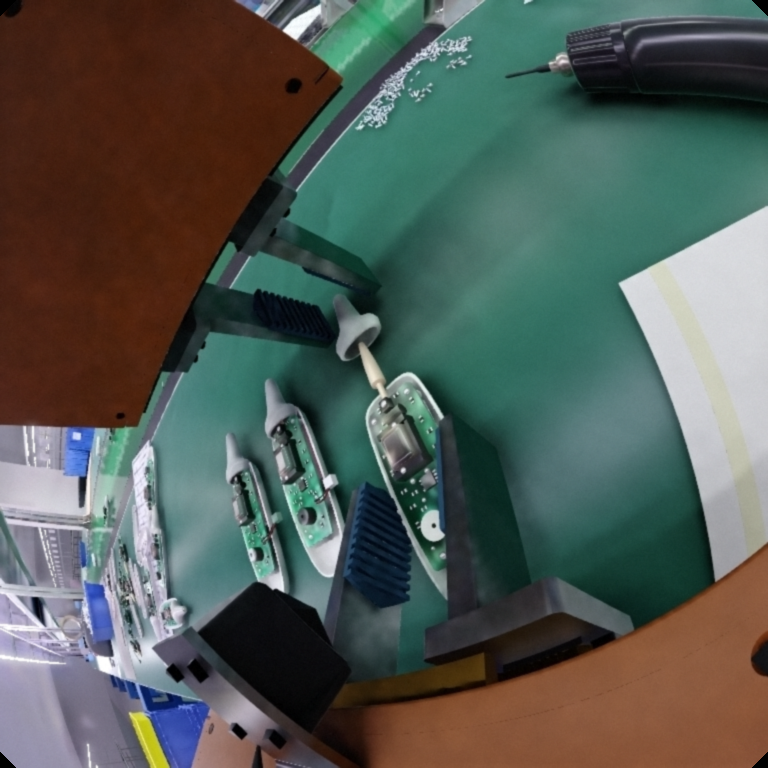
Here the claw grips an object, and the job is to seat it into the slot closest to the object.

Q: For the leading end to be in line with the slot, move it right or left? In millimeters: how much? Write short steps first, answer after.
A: Leading end at (361, 344), slot at (360, 343)
Gap along the axis ≈ 1.4 mm
Pushed straight in, it lands at (360, 342)
Its miss has a component of 0.3 px left
Scale that way ≈ 2.16 px/mm
Offset = 0.3 / 2.16 = 0.1 mm
=> Right, 0.1 mm

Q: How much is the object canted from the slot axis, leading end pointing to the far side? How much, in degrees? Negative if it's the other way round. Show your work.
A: If it were straight, the object would be seen about 52° from end-on
It's seen about 48° from end-on
Its tail end leans 52 - 48 = 4° to the near side, so its leading end points to the far side
=> 4

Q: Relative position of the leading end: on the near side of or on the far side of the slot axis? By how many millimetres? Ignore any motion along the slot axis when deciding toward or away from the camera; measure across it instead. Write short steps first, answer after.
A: Leading end at (361, 344), slot at (360, 343)
Gap along the axis ≈ 1.4 mm
Pushed straight in, it lands at (360, 342)
Its miss has a component of 1.3 px to the near side
Scale that way ≈ 1.34 px/mm
Offset = 1.3 / 1.34 = 1.0 mm
=> Near side, 1.0 mm

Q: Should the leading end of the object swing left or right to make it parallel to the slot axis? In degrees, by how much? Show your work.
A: Leading end at (361, 344)
50 mm back along its center line: (401, 433)
If it were straight, that would be at (406, 435)
The difference has a component of 3.4 px left
At about 2.6 px/mm, that's 3.4 / 2.6 = 1.3 mm
Its tail end leans asin(1.3 / 50) = 1° that way, so its leading end points right
=> Left, 1°
